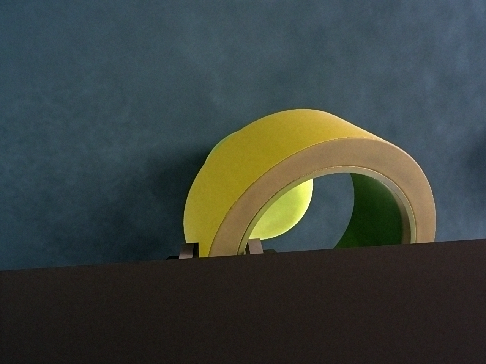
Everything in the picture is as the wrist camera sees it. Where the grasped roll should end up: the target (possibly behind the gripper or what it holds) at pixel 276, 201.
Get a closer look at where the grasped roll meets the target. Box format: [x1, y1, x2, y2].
[130, 0, 410, 280]
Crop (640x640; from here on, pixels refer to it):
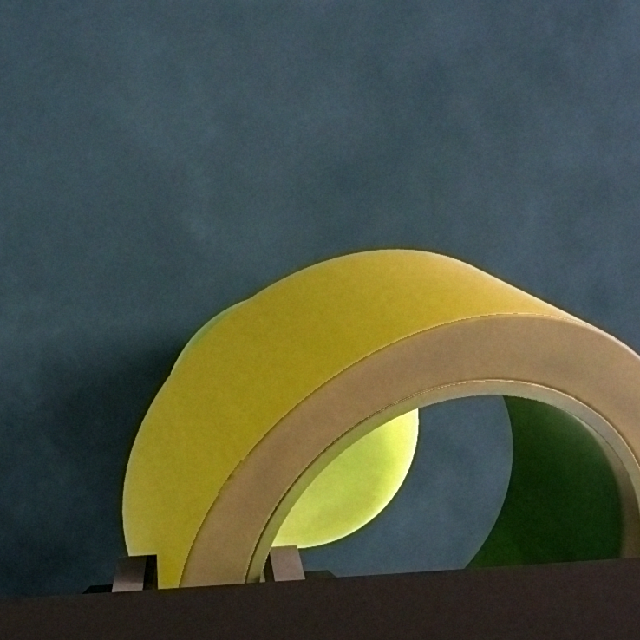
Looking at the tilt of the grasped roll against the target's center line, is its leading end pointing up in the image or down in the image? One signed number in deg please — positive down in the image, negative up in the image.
-4.5
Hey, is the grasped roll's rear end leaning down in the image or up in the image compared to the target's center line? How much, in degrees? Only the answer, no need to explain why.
down, 4.5°
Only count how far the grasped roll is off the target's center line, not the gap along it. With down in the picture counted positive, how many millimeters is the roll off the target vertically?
1.5 mm
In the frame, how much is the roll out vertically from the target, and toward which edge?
1.5 mm, toward the bottom edge
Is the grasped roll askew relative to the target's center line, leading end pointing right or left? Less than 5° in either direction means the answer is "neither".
neither
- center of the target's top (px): [334, 459]
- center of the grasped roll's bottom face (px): [357, 480]
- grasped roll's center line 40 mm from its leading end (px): [435, 567]
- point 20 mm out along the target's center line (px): [368, 489]
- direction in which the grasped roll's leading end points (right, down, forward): [-0.28, -0.35, 0.89]
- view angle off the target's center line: 28.2°
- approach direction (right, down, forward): [-0.29, -0.28, 0.92]
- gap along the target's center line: 10.9 mm
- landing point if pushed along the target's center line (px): [339, 465]
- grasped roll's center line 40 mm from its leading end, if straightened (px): [438, 551]
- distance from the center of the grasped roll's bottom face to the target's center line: 2.0 mm
